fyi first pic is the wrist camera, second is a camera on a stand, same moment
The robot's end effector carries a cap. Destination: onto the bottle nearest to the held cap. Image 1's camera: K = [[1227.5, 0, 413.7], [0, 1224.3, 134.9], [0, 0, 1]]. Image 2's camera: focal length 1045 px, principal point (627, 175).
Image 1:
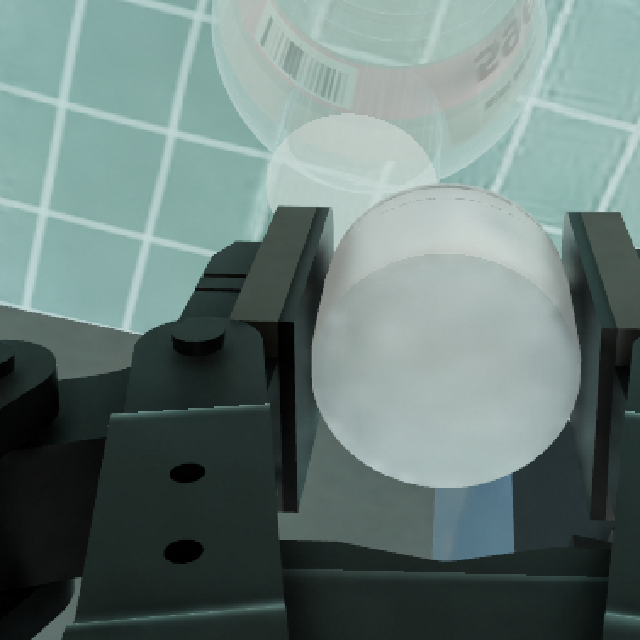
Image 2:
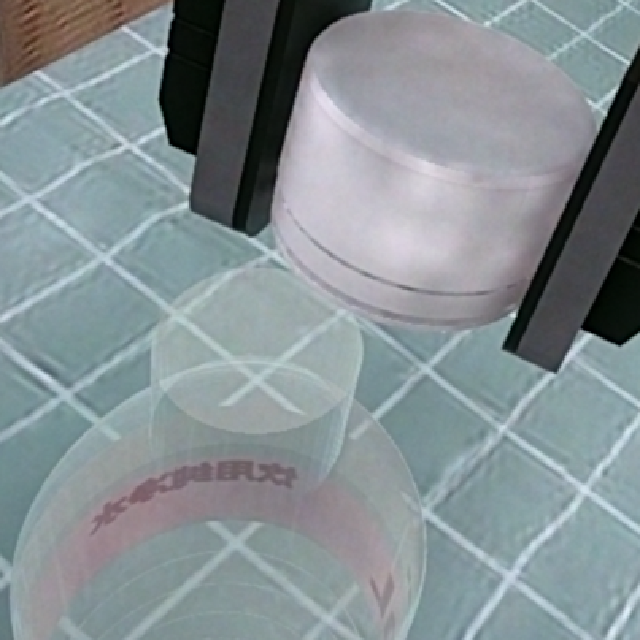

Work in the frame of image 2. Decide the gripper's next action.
Swing the cap's tail end 4° to the left and 9° nearer to the camera, pivoting on its leading end. Move the cap 14.7 mm to the left and 2.4 mm further from the camera. Then slide it straight on.
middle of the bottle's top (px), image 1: (351, 190)
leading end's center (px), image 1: (446, 293)
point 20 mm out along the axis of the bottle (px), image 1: (339, 265)
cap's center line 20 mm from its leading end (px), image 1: (445, 372)
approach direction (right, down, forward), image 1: [0.04, -0.48, 0.88]
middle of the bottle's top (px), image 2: (261, 345)
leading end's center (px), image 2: (410, 234)
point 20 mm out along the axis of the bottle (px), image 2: (274, 247)
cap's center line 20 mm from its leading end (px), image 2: (458, 91)
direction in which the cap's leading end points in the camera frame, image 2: [-0.36, 0.78, 0.52]
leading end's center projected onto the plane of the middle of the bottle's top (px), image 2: (372, 377)
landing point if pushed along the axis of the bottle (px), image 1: (449, 179)
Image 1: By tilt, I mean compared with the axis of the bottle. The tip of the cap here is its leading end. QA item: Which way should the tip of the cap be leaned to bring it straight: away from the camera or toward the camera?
The tip should be leaned 10° toward the camera.
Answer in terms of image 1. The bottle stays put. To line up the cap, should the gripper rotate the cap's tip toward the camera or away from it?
Rotate the tip 10° toward the camera.
